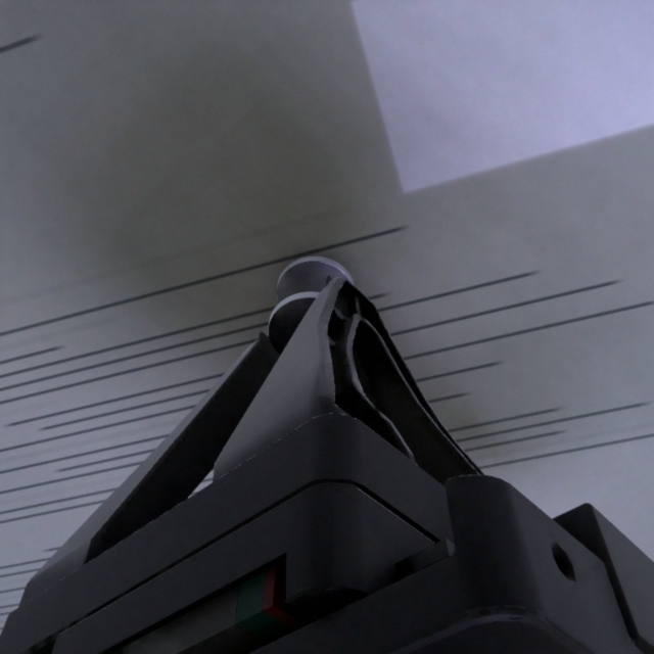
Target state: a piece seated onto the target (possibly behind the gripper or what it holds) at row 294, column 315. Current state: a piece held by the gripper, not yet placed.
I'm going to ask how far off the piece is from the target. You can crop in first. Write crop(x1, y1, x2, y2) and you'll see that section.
crop(250, 190, 460, 400)
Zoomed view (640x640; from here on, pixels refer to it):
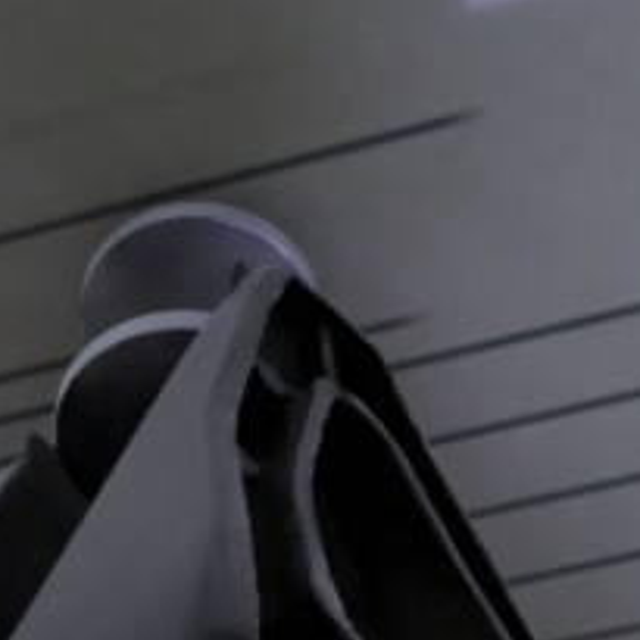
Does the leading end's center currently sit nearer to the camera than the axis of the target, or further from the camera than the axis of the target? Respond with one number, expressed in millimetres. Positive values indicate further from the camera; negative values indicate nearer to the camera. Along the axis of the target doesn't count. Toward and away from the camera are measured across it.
-3
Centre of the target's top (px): (198, 319)
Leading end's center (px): (189, 413)
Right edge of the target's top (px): (319, 330)
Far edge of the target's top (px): (189, 417)
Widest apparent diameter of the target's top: 241 px
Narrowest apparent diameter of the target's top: 200 px
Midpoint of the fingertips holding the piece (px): (192, 419)
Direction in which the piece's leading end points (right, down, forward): [0.03, -0.59, 0.81]
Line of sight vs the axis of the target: 33°
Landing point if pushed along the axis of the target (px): (200, 286)
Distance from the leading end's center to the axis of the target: 3 mm
